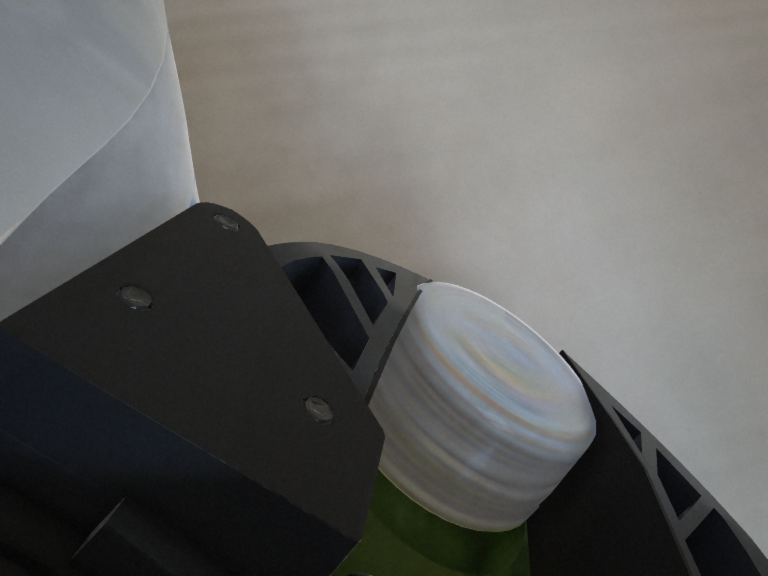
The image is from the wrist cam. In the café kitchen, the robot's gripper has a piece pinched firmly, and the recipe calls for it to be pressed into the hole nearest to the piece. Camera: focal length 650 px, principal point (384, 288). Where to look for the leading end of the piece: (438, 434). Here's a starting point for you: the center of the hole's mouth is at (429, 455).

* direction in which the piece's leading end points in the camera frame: [-0.52, 0.75, 0.40]

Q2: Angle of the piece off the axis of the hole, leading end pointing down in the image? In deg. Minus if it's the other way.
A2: +5
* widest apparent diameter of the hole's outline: 257 px
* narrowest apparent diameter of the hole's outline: 137 px

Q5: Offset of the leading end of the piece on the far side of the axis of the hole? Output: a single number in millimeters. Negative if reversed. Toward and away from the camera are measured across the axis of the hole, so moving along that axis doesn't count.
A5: +1.9

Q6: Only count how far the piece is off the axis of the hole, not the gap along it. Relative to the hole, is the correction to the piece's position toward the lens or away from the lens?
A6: Toward the lens
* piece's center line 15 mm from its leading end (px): (487, 376)
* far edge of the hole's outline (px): (469, 414)
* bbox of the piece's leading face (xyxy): [340, 353, 531, 535]
